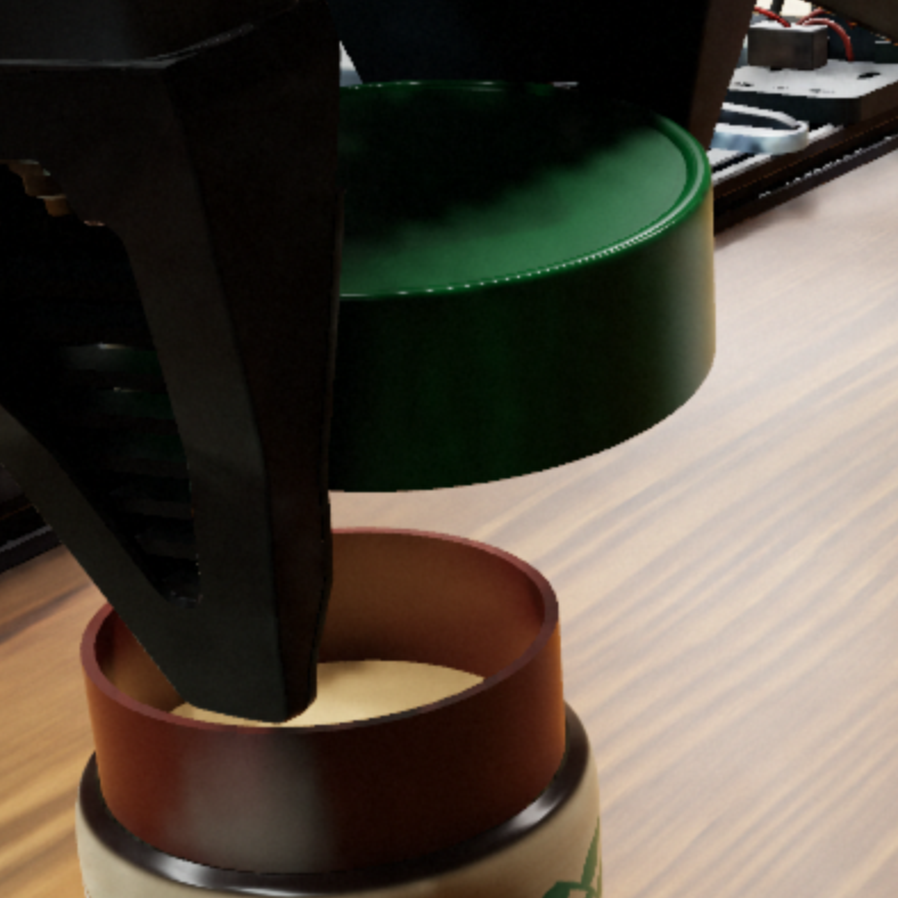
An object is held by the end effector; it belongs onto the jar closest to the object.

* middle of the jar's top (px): (321, 618)
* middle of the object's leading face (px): (414, 350)
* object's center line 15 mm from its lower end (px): (404, 223)
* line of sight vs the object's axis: 66°
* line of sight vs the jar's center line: 65°
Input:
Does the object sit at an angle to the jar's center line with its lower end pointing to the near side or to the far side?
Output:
far side
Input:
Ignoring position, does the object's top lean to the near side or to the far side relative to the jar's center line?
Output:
near side
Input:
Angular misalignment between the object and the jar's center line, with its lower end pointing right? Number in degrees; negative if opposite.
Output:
+1
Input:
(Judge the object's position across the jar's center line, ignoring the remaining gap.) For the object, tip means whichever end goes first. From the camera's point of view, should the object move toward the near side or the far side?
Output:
Toward the far side.
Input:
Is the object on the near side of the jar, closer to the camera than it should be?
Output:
Yes
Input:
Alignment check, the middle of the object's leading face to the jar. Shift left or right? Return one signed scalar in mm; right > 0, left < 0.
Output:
-13.6
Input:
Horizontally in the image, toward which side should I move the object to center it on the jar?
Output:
The left.
